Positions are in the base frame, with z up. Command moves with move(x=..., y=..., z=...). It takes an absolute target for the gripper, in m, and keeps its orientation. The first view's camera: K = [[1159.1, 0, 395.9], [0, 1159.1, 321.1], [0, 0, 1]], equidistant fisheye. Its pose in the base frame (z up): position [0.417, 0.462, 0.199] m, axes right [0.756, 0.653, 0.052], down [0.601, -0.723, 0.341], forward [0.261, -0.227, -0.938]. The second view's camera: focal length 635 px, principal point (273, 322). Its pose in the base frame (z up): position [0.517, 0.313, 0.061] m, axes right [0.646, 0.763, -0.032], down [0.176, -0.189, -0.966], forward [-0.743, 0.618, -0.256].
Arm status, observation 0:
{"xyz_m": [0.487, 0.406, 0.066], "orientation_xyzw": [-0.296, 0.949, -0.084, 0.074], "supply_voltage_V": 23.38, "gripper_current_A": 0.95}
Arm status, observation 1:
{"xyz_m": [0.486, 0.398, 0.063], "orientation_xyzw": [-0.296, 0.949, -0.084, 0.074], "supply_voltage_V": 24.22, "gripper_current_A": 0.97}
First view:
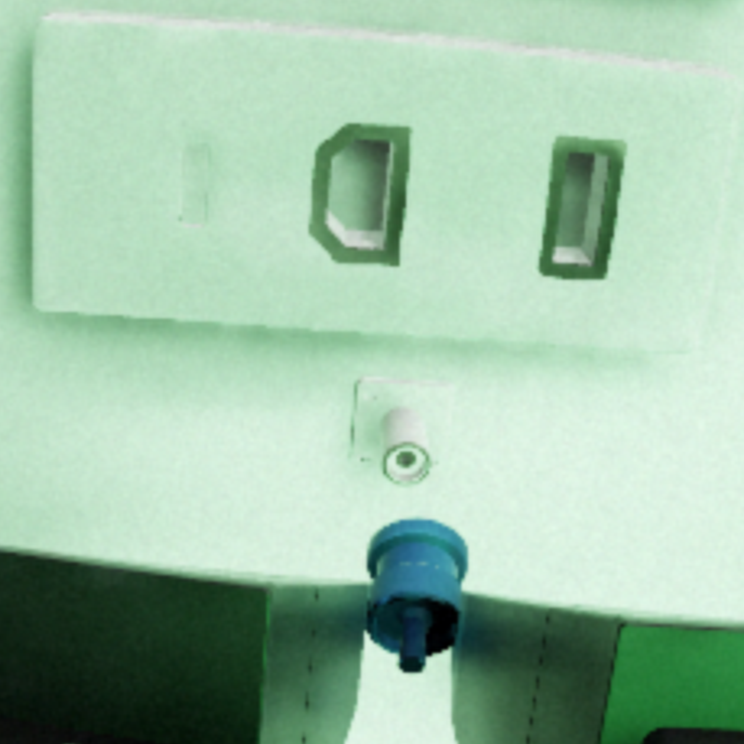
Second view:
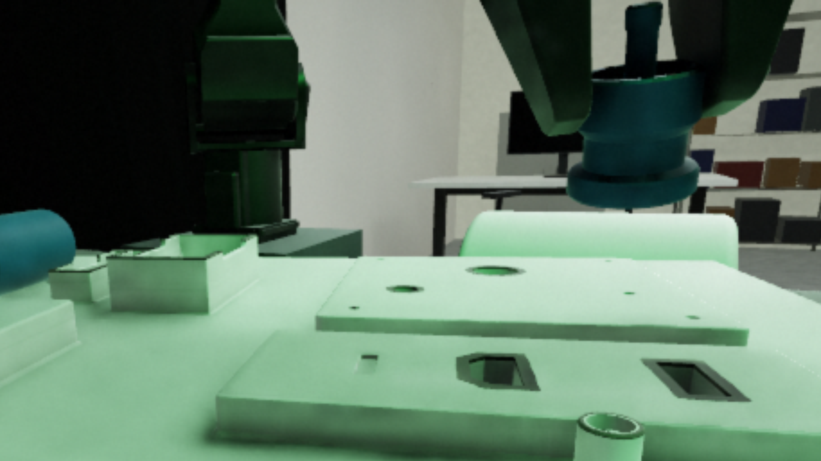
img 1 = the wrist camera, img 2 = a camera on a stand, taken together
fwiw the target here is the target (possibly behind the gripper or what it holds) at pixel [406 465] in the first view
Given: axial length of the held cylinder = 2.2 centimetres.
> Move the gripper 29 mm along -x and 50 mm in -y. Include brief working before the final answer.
Now at [0.486, 0.398, 0.063]
Move by [-0.029, -0.050, 0.000]
x: 0.486 - 0.029 = 0.457
y: 0.398 - 0.050 = 0.348
z: 0.063 + 0.000 = 0.063
Answer: move(x=0.457, y=0.348, z=0.063)

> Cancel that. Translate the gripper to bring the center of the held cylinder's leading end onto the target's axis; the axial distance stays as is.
move(x=0.487, y=0.397, z=0.063)
